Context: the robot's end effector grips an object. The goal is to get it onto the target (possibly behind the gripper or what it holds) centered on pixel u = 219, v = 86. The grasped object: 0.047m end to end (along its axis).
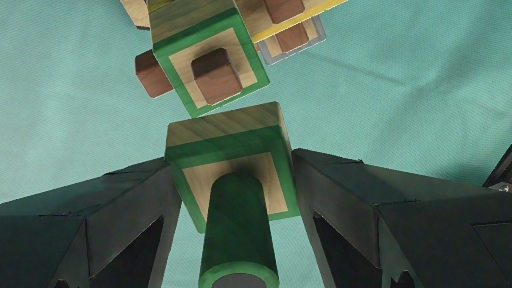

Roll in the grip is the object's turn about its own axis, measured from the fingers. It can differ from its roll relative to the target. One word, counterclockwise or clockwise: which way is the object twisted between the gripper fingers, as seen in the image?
counterclockwise
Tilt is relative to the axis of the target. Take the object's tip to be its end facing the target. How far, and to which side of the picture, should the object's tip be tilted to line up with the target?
10° to the left
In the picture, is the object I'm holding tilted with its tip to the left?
No
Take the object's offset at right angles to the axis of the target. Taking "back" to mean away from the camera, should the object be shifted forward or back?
forward
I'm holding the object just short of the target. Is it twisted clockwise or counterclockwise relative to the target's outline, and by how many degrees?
Clockwise, 8 degrees.
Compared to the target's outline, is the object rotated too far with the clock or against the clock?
with
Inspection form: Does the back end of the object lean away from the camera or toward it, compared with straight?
The back end leans 4° away from the camera.
